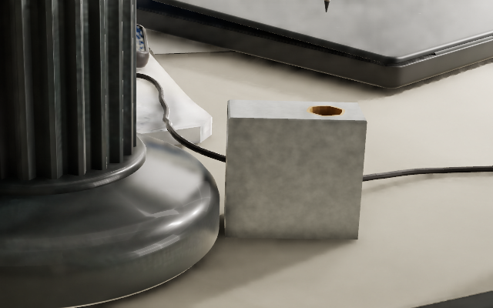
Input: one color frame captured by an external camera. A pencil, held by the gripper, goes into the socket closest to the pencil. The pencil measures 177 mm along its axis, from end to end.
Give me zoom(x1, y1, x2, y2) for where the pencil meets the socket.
zoom(240, 0, 420, 180)
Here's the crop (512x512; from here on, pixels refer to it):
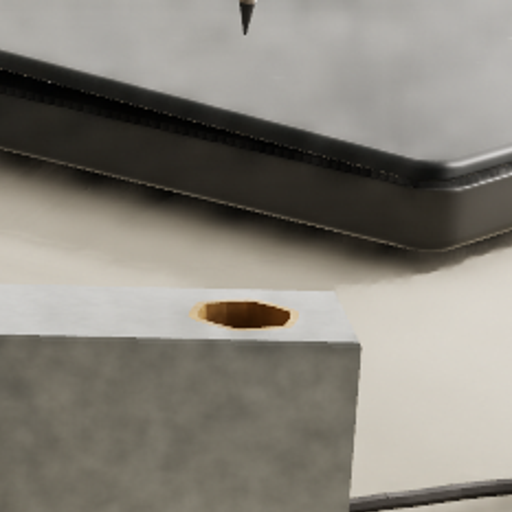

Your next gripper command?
Move the pencil 2.1 mm right and 7.4 mm away from the camera. Then slide it straight in.
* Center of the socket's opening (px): (244, 314)
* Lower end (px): (244, 34)
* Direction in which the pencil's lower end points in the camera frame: [-0.05, 0.94, 0.33]
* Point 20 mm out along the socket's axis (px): (253, 162)
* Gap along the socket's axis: 37.6 mm
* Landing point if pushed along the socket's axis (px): (226, 330)
